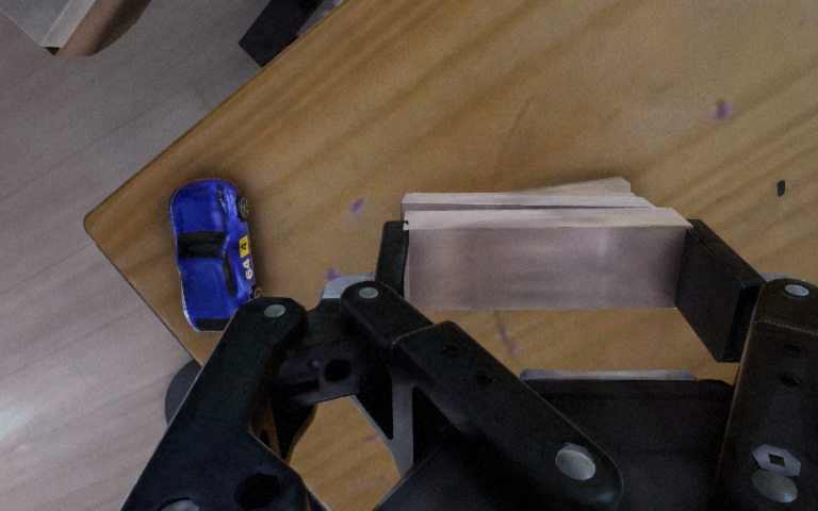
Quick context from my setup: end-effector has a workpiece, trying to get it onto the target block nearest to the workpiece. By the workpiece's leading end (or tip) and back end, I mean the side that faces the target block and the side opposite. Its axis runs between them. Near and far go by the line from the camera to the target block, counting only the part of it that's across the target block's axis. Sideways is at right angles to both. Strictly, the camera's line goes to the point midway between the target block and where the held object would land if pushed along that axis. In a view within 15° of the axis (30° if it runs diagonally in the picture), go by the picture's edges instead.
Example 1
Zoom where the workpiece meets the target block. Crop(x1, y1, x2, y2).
crop(318, 0, 818, 500)
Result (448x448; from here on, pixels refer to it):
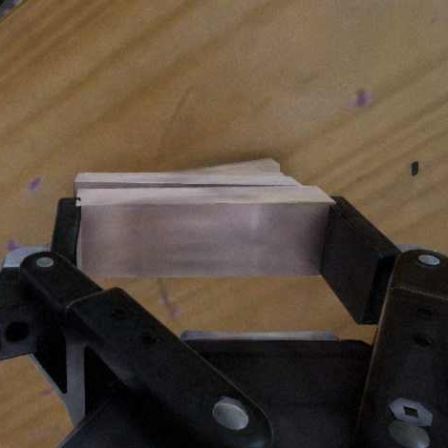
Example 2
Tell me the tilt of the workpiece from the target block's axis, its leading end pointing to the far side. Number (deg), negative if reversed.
-7
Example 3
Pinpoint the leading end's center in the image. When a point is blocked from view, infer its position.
(193, 222)
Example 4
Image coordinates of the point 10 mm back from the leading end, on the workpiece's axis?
(199, 235)
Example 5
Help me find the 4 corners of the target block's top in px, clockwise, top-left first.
(72, 180), (304, 184), (294, 256), (73, 249)
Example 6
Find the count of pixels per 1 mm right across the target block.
3.0
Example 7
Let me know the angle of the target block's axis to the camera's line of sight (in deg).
17 degrees
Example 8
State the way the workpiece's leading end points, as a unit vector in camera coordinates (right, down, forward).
[0.02, -0.40, 0.92]
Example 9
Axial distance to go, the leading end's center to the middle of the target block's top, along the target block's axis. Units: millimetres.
7.5 mm
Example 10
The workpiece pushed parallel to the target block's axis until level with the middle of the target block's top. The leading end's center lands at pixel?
(191, 216)
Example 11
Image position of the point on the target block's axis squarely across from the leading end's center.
(185, 224)
